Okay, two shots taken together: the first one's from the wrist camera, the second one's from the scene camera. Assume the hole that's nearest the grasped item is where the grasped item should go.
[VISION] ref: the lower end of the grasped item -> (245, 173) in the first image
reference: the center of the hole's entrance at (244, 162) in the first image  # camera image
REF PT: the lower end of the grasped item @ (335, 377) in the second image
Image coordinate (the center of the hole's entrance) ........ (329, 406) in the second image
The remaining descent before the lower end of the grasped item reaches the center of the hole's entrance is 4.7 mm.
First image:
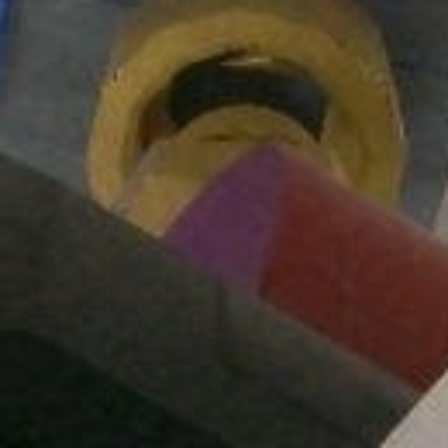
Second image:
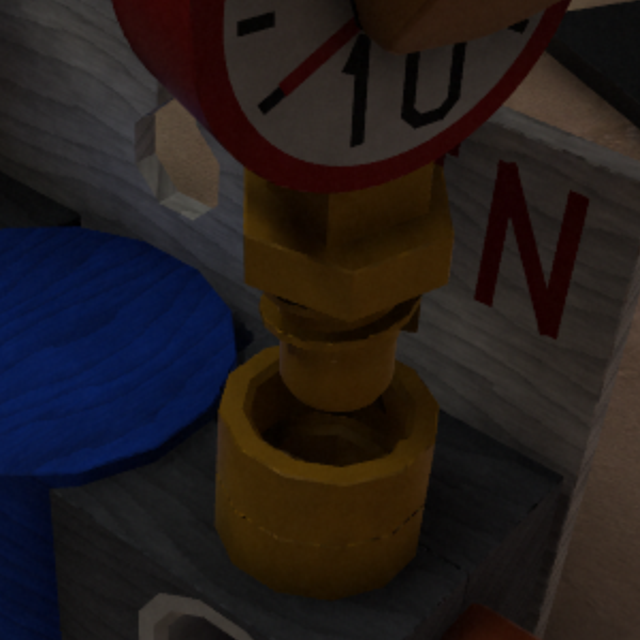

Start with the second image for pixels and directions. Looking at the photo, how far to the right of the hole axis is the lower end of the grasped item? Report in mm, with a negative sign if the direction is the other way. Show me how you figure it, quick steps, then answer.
Leading end at (335, 377), hole at (329, 406)
Gap along the axis ≈ 4.7 mm
Pushed straight in, it lands at (332, 404)
Its miss has a component of 2.8 px right
Scale that way ≈ 7.46 px/mm
Offset = 2.8 / 7.46 = 0.4 mm
Answer: 0.4

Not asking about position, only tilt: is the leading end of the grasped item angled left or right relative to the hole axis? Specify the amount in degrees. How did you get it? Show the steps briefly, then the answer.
Leading end at (335, 377)
30 mm back along its center line: (346, 191)
If it were straight, that would be at (356, 182)
The difference has a component of 8.4 px left
At about 8.54 px/mm, that's 8.4 / 8.54 = 1.0 mm
Its rear end leans asin(1.0 / 30) = 2° that way, so its leading end points right
Answer: right, 2 degrees

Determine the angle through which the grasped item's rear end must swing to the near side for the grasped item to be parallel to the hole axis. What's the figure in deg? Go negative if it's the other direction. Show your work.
Leading end at (335, 377)
30 mm back along its center line: (346, 191)
If it were straight, that would be at (356, 182)
The difference has a component of 8.8 px to the near side
At about 4.56 px/mm, that's 8.8 / 4.56 = 1.9 mm
Its rear end leans asin(1.9 / 30) = 4° that way, so its leading end points to the far side
Answer: -4
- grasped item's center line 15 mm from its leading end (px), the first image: (240, 243)
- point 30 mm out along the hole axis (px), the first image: (236, 282)
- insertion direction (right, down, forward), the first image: [0.09, -0.29, 0.95]
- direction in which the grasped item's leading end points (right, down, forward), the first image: [0.10, -0.36, 0.93]
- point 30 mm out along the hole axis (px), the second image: (349, 217)
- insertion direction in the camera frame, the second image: [-0.05, 0.75, 0.66]
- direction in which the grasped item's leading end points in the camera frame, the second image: [-0.01, 0.71, 0.70]
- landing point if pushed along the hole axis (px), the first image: (246, 157)

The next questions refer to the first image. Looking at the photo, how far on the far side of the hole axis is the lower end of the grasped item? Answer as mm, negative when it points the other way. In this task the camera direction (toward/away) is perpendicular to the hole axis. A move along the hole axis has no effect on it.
-0.5

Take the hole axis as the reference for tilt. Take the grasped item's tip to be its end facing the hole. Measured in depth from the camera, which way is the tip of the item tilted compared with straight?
Toward the camera

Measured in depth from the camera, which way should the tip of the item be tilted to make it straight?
Away from the camera
